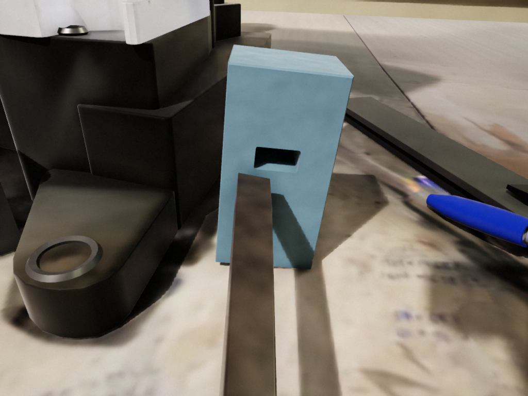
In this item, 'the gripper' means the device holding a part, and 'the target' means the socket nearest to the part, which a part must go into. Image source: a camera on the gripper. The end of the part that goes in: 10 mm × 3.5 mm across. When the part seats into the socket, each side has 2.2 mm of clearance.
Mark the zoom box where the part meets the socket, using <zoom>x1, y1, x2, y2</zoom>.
<zoom>170, 110, 340, 280</zoom>
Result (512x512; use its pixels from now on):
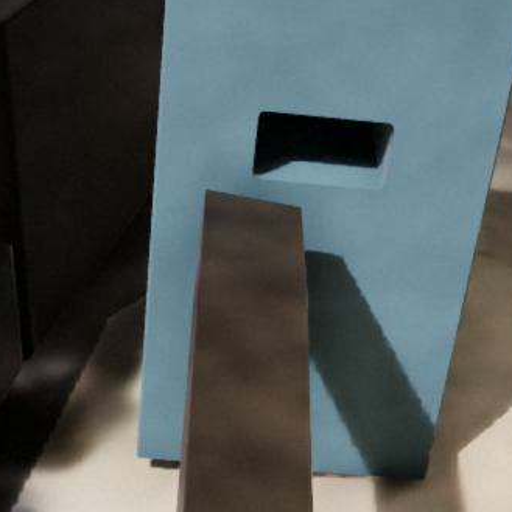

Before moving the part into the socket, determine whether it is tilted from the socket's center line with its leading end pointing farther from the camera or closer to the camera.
closer

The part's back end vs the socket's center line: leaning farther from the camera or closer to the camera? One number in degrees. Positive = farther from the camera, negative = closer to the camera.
5

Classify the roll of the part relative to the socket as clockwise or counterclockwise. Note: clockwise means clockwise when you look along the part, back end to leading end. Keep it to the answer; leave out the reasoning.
clockwise

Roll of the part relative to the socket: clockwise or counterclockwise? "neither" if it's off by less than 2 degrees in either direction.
clockwise

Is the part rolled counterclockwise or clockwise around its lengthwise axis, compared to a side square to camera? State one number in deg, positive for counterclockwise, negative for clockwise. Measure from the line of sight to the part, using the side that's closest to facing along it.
-10

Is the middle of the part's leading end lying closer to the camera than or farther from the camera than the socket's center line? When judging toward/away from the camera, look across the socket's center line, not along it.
farther

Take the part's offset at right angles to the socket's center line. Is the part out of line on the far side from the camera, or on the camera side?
On the far side from the camera, 2.0 mm.

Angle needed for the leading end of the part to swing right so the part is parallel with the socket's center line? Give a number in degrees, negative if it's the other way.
-1

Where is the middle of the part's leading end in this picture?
[253, 200]

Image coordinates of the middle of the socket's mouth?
[322, 151]

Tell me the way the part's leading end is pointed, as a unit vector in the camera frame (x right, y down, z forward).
[0.00, -0.57, 0.82]

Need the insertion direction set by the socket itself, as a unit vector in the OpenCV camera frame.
[-0.01, -0.50, 0.86]

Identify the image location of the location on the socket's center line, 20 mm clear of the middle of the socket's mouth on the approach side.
[331, 242]

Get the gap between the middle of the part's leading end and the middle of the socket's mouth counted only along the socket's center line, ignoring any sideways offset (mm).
6.9 mm

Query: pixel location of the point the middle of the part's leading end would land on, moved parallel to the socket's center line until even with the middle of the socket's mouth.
[253, 171]
